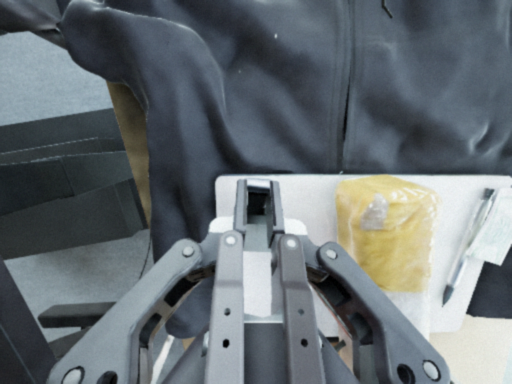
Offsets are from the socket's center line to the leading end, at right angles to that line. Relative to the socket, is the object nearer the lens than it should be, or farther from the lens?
Farther

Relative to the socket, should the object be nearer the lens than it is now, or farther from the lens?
Nearer

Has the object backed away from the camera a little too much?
Yes

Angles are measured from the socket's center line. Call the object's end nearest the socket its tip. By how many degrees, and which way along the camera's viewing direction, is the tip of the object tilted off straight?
22° away from the camera
